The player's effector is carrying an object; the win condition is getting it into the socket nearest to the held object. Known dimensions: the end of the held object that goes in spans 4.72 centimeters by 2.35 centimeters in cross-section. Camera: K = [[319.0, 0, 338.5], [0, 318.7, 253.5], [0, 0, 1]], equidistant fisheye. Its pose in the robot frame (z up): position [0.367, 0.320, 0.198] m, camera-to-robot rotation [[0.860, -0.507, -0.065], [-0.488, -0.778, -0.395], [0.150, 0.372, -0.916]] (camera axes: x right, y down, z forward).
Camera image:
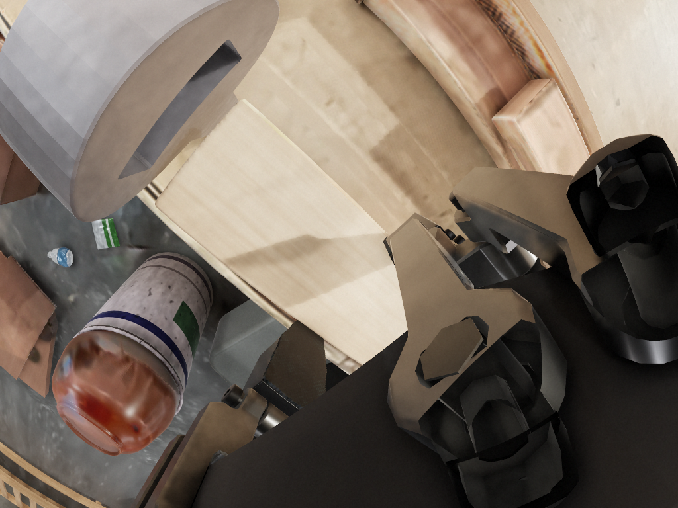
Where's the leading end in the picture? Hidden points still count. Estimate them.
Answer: [201, 151]
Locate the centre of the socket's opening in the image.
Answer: [180, 111]
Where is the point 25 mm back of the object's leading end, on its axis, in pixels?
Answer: [250, 195]
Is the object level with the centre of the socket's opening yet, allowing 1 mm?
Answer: No
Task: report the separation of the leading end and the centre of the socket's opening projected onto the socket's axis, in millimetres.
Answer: 9.8
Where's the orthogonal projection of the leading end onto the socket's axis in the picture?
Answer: [203, 131]
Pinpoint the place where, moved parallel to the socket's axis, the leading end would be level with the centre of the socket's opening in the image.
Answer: [182, 134]
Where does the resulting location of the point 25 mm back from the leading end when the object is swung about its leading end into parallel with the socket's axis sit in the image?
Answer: [250, 195]
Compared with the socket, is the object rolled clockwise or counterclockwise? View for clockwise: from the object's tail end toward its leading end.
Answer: Clockwise
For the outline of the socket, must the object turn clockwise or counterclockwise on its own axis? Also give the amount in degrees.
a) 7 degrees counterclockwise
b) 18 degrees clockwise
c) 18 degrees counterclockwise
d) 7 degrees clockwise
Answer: a
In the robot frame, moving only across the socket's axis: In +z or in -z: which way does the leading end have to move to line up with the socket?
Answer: +z
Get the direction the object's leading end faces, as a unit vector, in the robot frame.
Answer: [-0.26, 0.96, -0.01]
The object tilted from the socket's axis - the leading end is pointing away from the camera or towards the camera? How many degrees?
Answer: 1 degree away
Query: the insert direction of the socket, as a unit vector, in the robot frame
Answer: [-0.26, 0.96, 0.00]
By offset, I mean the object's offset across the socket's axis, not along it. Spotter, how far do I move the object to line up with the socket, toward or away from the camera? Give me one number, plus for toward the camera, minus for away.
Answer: +22.0 mm
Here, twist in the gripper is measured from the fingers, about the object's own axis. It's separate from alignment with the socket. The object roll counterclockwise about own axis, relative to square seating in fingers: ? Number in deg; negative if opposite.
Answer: -8
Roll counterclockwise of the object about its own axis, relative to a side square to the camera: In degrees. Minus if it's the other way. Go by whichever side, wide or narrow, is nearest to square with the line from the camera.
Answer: 6
